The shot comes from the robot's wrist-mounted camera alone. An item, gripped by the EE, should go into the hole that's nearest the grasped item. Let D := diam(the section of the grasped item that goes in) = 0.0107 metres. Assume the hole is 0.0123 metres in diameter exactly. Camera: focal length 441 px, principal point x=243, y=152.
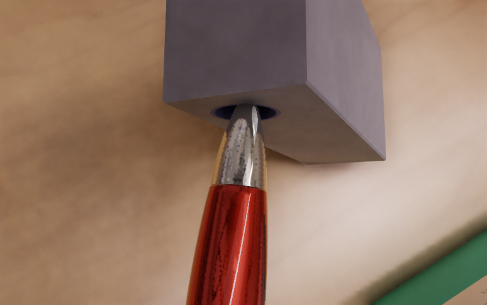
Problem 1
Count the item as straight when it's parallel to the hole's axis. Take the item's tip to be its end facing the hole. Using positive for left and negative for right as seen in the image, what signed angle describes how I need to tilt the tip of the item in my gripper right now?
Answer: 5.3°
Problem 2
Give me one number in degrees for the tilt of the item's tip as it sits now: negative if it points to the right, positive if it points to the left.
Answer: -5.3°
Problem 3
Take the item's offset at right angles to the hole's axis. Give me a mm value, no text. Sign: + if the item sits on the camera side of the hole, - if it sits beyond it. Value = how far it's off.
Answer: 7.3
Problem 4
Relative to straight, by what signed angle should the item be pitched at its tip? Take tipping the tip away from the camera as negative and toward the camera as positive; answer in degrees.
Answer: +2.1°
